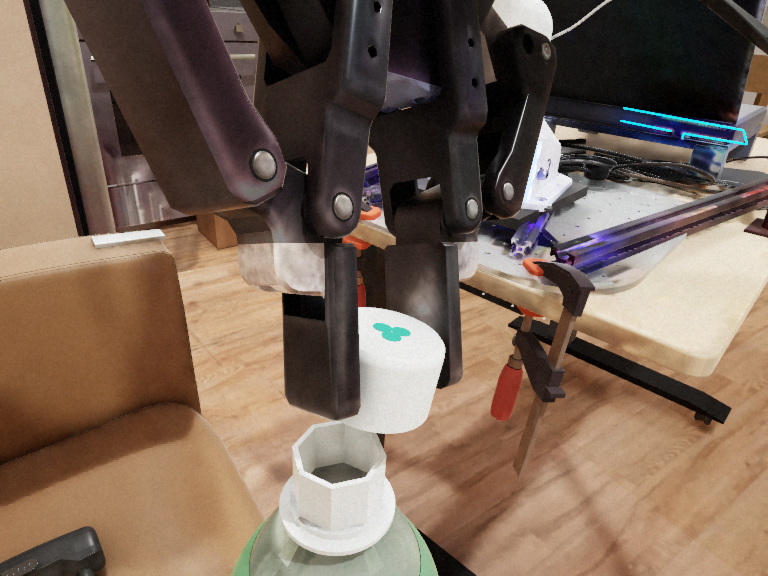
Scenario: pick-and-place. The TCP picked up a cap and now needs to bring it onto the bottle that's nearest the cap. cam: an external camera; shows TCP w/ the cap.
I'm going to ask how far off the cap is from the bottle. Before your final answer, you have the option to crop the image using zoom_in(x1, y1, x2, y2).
zoom_in(200, 296, 480, 576)
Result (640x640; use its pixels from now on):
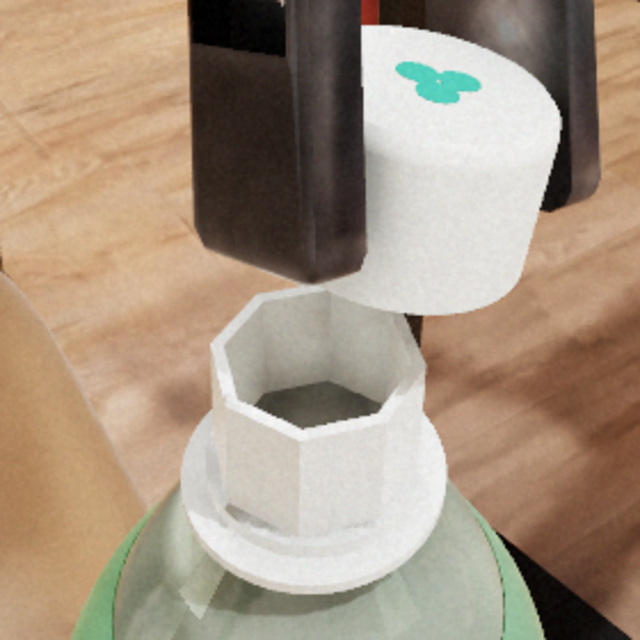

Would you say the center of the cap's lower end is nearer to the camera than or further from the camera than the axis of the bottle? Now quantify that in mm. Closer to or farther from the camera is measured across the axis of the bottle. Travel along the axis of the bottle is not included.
4.4 mm further

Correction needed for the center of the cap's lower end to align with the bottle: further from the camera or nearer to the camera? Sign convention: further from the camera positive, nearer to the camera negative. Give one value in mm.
-4.4

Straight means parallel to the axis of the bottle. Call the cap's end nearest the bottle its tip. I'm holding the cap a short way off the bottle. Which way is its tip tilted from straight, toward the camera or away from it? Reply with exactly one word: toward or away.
toward

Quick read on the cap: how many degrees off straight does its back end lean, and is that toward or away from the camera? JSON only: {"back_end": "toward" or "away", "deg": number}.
{"back_end": "away", "deg": 8}

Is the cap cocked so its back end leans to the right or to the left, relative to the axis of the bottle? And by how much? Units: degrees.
10° right

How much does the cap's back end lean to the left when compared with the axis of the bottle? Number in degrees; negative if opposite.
-10

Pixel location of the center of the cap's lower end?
[392, 231]

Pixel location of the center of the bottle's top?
[318, 353]

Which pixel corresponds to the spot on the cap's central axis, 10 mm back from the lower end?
[411, 153]

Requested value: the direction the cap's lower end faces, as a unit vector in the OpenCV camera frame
[-0.21, 0.92, 0.34]

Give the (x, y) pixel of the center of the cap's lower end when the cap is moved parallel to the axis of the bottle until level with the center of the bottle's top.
[388, 327]

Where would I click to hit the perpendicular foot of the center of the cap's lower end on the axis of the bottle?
[320, 256]
